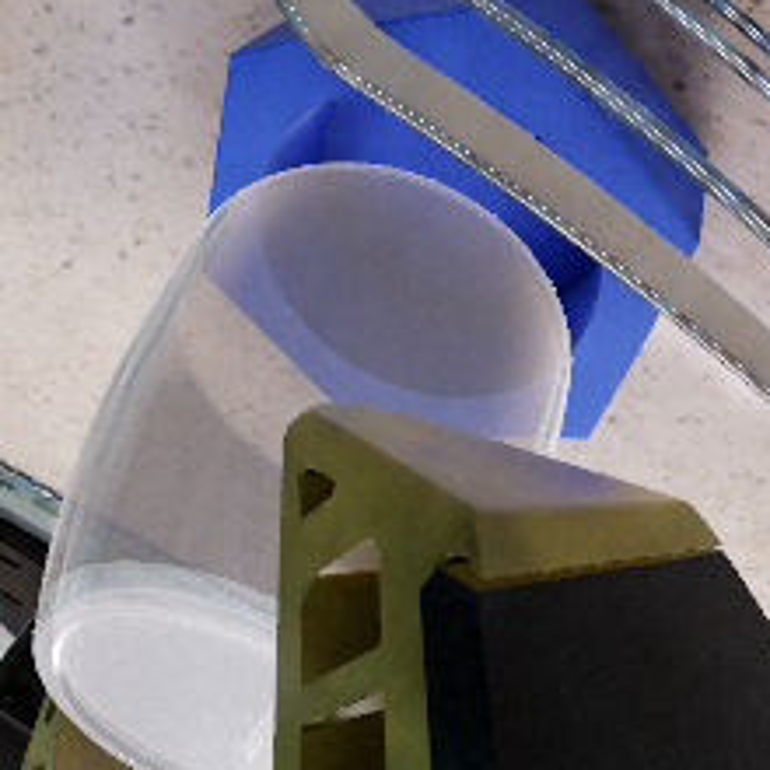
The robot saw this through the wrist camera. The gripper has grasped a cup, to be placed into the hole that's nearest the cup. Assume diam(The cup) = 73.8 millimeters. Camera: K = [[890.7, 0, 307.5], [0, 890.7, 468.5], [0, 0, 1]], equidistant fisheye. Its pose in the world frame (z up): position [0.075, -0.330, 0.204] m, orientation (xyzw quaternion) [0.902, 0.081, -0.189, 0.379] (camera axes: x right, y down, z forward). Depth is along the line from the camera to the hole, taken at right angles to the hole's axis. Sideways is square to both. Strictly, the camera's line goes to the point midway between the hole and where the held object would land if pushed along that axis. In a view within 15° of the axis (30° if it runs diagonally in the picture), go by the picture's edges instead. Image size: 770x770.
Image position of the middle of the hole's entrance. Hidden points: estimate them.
[421, 253]

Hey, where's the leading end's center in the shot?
[366, 350]

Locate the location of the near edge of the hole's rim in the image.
[510, 115]

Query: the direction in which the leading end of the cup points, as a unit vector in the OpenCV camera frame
[0.29, -0.66, 0.70]

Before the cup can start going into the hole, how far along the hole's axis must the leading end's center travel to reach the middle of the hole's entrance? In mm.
36 mm

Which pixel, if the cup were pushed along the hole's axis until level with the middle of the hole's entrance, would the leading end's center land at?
[425, 256]

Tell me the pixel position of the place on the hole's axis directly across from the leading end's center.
[361, 347]

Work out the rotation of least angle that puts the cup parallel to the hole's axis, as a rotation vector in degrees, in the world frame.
[2, -7, 0]

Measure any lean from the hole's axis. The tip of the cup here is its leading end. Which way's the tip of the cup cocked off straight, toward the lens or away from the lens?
Away

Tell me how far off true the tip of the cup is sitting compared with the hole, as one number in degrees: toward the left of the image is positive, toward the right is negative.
6°

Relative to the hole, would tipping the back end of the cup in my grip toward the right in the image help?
No

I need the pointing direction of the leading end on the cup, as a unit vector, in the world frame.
[-0.12, -0.04, -0.99]

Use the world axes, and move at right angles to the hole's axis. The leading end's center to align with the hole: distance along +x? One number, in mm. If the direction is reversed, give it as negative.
-1

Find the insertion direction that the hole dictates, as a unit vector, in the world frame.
[0.00, 0.00, -1.00]

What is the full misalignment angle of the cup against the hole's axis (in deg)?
7 degrees
